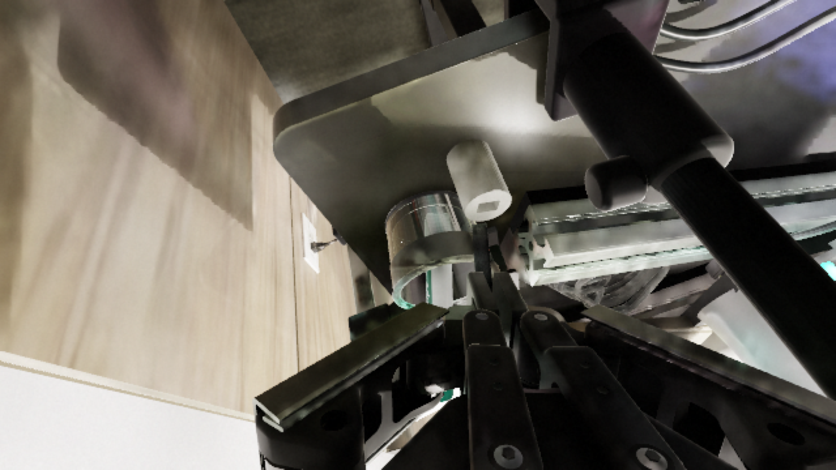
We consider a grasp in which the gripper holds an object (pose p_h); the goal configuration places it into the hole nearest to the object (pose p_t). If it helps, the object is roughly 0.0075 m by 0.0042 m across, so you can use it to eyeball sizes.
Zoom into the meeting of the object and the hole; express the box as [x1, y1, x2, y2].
[430, 160, 570, 300]
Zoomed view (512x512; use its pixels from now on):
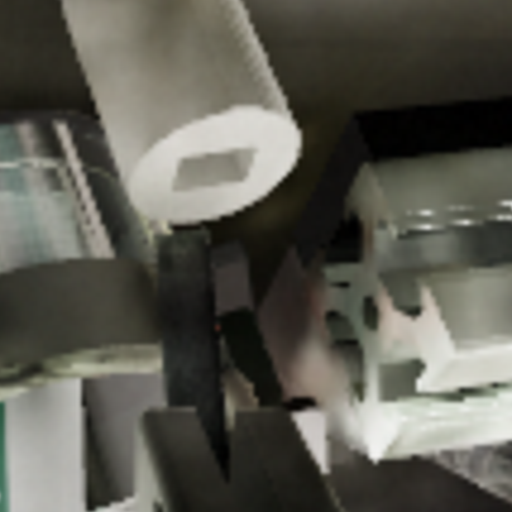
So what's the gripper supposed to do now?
Swing the object's tail end 12 degrees right and 7 degrees farther from the camera, pivoting on its leading end. Turn it 13 degrees clockwise, as seen from its tail end. Move the object 7.4 mm right and 2.3 mm closer to the camera. Then push it straight in.
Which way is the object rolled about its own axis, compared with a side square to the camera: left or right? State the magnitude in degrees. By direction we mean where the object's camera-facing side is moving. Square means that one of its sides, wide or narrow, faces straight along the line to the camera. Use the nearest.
Hard to tell from this view: probably between 25 degrees left and 13 degrees right. I'd look again from closer, or from another side.
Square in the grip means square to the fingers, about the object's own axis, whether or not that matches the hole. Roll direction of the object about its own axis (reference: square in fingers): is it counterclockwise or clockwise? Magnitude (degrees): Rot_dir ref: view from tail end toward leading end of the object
Unclear from this view: probably between 20 degrees clockwise and 18 degrees counterclockwise. I'd look again from closer, or from another side.
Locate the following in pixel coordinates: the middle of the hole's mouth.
(214, 169)
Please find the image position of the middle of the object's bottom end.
(182, 238)
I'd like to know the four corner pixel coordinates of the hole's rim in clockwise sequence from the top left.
(179, 157), (258, 145), (247, 181), (170, 193)
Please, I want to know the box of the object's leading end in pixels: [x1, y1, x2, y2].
[153, 226, 210, 250]
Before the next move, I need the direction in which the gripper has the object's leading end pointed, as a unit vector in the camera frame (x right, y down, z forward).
[0.03, -0.81, 0.58]
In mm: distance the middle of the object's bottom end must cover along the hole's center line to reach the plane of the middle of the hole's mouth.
7.2 mm
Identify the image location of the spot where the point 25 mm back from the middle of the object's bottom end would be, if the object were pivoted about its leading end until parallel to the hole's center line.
(239, 395)
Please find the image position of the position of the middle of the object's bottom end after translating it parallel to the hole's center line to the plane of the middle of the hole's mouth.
(166, 197)
